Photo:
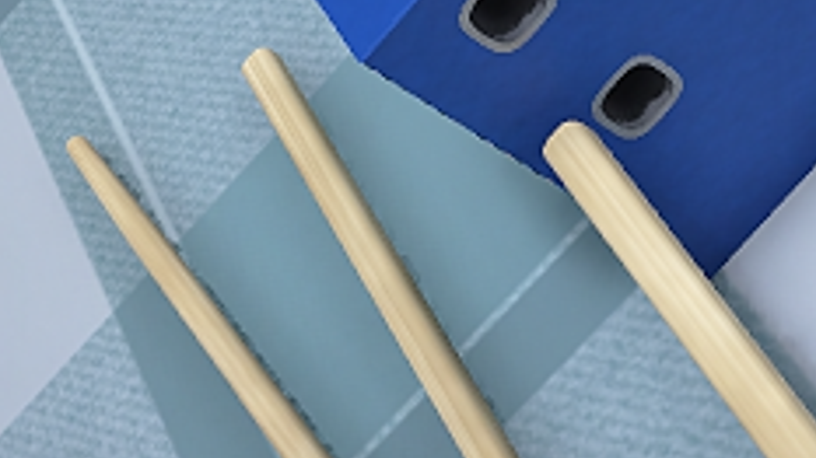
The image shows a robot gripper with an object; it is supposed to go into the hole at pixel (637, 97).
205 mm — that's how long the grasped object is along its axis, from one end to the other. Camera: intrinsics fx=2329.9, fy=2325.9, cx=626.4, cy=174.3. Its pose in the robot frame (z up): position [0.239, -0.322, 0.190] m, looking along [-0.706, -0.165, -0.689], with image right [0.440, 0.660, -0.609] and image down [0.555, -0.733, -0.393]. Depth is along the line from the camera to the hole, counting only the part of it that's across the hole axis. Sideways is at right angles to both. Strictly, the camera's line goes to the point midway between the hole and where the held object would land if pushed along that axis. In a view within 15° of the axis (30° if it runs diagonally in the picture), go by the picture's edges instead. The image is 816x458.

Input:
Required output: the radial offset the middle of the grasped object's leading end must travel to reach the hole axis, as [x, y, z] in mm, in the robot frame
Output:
[0.0, 7.3, -5.7]
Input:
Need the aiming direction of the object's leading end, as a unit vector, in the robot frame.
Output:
[-1.00, 0.01, 0.01]
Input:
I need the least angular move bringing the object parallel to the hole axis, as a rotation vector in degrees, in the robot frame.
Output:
[0, 0, 1]
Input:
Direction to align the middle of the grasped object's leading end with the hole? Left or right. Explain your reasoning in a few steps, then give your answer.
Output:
Leading end at x=567, y=141, hole at x=637, y=97
Gap along the axis ≈ 2.7 mm
Pushed straight in, it lands at x=556, y=127
Its miss has a component of 82.1 px left
Scale that way ≈ 9.76 px/mm
Offset = 82.1 / 9.76 = 8.4 mm
So: Right
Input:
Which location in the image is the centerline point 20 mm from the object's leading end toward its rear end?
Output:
x=655, y=258
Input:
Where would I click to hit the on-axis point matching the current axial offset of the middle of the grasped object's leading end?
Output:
x=649, y=111
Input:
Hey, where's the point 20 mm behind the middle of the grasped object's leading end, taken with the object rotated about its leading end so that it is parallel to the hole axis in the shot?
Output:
x=656, y=256
